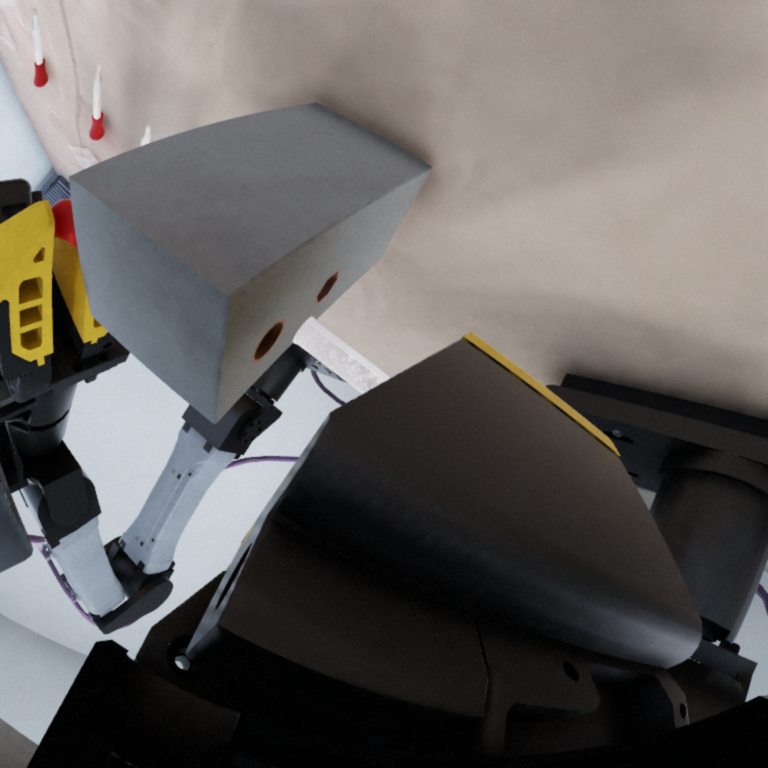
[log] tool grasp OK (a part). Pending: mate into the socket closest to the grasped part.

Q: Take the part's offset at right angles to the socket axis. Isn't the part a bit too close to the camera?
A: Yes
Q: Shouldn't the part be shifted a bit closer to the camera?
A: No
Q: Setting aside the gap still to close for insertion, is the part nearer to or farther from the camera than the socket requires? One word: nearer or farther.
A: nearer
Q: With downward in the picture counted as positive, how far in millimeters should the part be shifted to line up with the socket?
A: +7 mm
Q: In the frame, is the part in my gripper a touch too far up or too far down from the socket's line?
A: up
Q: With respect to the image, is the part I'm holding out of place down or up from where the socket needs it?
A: up
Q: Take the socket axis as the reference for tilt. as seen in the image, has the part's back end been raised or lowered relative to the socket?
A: it's been lowered.
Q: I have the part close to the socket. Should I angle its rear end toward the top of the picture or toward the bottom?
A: Top
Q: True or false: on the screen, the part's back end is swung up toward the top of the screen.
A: False
